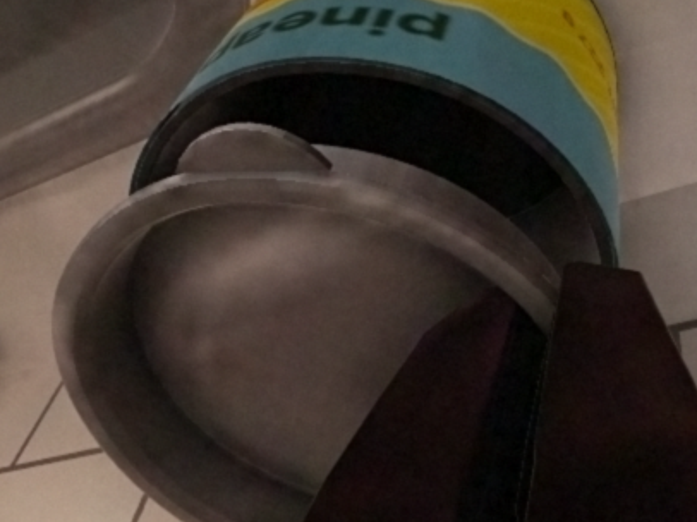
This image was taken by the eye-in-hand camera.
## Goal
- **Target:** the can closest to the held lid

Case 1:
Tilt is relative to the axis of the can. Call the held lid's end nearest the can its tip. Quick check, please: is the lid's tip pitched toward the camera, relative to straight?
No
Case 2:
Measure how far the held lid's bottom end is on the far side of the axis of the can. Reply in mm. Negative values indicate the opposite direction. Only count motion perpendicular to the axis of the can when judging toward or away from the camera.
4.5
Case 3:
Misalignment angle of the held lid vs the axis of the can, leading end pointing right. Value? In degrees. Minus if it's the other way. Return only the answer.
1
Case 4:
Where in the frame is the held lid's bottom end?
[343, 346]
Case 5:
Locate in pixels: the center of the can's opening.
[361, 278]
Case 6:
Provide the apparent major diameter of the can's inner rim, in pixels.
471
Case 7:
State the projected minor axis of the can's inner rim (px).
338
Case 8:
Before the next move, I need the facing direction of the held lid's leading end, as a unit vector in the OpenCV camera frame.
[0.22, -0.54, 0.81]
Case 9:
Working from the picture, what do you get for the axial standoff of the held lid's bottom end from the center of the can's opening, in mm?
7.8
